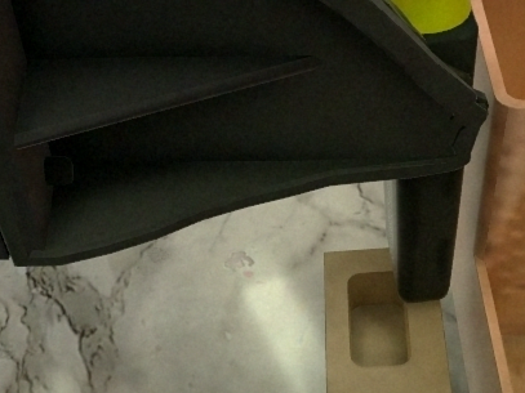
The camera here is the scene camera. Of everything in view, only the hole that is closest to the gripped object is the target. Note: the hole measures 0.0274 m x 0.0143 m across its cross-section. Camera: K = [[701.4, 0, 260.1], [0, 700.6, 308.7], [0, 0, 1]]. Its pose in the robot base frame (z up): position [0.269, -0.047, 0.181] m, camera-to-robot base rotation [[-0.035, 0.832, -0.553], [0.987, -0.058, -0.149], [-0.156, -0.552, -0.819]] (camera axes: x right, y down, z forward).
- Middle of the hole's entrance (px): (377, 317)
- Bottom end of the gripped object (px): (416, 266)
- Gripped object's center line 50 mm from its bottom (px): (420, 108)
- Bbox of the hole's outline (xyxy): [346, 270, 412, 367]
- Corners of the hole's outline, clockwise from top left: (346, 273), (403, 270), (412, 364), (350, 367)
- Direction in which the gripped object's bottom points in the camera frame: [0.16, 0.56, 0.81]
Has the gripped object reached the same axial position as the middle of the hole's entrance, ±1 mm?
Yes
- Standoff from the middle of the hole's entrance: 0.5 mm
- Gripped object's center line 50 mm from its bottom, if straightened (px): (423, 110)
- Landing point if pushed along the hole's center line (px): (416, 267)
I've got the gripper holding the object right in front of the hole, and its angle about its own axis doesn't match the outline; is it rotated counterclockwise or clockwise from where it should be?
It's rotated 5° counterclockwise from where it should be.
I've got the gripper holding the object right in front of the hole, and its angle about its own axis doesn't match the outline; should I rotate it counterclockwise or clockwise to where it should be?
Rotate it 5° clockwise.
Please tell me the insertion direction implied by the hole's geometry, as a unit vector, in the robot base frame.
[0.00, 0.00, -1.00]
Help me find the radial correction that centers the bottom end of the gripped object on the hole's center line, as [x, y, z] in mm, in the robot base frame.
[14.3, -10.4, 0.0]
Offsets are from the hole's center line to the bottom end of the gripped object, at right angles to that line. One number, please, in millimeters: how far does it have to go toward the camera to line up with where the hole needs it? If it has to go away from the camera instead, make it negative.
+15.0 mm
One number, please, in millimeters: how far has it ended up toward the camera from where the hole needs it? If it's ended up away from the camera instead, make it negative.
-15.0 mm
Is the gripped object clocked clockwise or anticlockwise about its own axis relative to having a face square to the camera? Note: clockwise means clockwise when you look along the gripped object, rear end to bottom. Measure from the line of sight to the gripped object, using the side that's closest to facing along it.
Anticlockwise
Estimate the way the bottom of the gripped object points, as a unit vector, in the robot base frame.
[0.01, 0.01, -1.00]
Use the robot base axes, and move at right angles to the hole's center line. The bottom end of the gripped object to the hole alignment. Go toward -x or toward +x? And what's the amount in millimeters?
+x, 14.3 mm
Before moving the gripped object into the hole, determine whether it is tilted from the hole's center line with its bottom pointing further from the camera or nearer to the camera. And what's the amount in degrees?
Nearer, 1 degree
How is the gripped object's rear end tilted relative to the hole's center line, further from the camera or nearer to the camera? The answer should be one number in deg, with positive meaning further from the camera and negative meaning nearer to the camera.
+1
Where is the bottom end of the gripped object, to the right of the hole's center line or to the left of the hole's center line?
Right
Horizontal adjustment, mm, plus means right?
-9.3 mm
